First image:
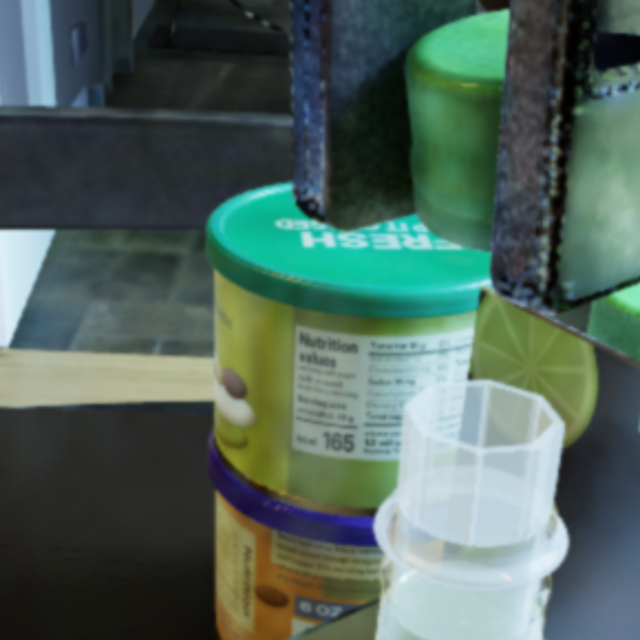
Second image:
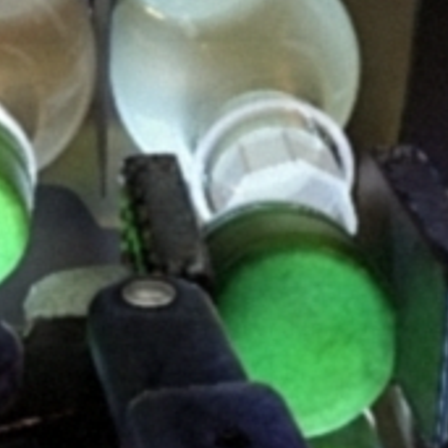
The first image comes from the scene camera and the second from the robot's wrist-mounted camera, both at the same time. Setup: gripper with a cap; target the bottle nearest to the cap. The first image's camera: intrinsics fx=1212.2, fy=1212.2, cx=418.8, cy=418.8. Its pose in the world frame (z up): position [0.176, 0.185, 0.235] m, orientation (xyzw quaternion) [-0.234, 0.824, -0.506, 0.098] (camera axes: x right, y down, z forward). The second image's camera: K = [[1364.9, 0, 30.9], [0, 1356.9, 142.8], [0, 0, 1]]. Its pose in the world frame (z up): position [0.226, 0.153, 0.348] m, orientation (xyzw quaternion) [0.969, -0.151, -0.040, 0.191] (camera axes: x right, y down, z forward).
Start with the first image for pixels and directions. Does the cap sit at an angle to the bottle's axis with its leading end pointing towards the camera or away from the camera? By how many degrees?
Away, 9°
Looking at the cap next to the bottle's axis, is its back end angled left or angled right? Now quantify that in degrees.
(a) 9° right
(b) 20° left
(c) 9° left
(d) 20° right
c
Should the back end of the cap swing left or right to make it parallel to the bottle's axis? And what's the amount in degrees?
Right, 9°
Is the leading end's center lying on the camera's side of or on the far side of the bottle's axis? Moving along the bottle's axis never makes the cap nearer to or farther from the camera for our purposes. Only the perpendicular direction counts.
Camera's side
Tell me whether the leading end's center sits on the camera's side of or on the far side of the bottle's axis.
Camera's side
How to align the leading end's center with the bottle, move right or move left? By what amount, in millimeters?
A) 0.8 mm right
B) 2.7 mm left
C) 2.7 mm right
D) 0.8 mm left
B
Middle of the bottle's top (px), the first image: (484, 414)
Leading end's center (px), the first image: (532, 199)
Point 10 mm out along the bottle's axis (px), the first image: (492, 344)
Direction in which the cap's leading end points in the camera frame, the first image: [0.10, 0.81, 0.58]
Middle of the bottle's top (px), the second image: (288, 222)
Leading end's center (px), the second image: (268, 296)
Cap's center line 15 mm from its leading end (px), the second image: (291, 332)
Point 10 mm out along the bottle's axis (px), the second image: (299, 252)
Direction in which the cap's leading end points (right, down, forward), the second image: [0.00, -0.18, 0.98]
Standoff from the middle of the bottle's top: 31.9 mm
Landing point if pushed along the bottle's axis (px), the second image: (238, 192)
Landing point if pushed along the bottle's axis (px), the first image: (501, 450)
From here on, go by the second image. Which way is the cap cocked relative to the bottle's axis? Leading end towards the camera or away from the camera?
Away
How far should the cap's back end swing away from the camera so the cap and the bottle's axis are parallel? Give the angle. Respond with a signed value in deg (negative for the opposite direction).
11
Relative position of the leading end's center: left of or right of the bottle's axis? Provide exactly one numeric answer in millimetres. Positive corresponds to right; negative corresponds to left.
-5.7
